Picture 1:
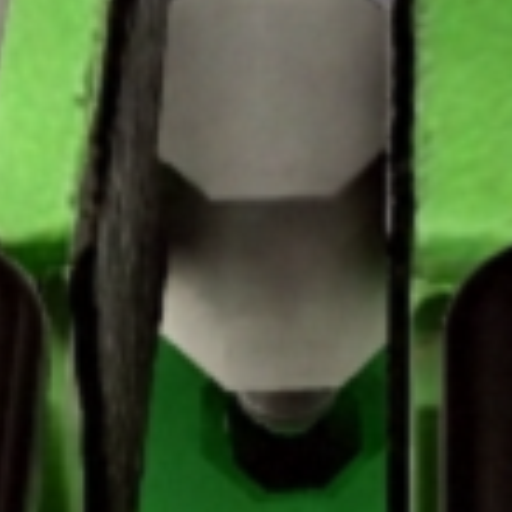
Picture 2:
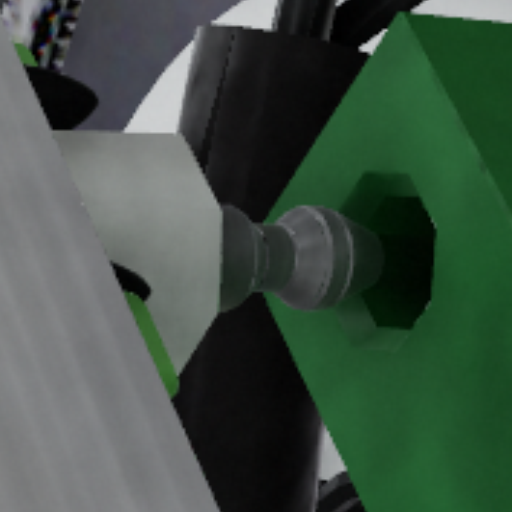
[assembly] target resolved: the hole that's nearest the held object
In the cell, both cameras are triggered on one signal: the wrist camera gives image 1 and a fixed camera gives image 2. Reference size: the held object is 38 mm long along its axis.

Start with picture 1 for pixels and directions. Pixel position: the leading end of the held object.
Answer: x=289, y=411

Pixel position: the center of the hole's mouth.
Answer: x=291, y=417

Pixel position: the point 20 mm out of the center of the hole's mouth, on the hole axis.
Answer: x=271, y=251

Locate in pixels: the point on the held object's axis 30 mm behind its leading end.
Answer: x=275, y=156

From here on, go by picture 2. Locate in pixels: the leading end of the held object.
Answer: x=370, y=258

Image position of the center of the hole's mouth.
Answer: x=380, y=261

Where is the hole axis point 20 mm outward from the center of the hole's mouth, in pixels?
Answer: x=127, y=247

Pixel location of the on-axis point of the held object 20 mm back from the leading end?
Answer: x=118, y=257

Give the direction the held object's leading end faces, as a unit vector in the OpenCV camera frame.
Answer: [0.88, -0.03, 0.48]

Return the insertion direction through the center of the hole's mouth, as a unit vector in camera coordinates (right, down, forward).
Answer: [0.88, 0.01, 0.47]

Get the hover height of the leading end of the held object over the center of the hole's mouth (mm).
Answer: 0.8 mm

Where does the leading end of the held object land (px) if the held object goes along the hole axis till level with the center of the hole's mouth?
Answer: x=379, y=259

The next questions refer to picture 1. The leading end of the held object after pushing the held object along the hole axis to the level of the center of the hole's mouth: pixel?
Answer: x=289, y=417

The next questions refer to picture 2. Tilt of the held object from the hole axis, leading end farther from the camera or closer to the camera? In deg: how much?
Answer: farther, 1°

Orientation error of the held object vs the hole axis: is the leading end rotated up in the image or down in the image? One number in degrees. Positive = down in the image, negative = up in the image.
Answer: -2

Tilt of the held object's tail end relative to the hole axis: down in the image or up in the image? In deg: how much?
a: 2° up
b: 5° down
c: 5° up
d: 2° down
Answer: d

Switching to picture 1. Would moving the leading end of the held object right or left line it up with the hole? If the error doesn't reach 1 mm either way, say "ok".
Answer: ok

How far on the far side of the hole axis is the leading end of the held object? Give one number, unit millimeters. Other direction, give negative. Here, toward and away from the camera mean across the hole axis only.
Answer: 0.0
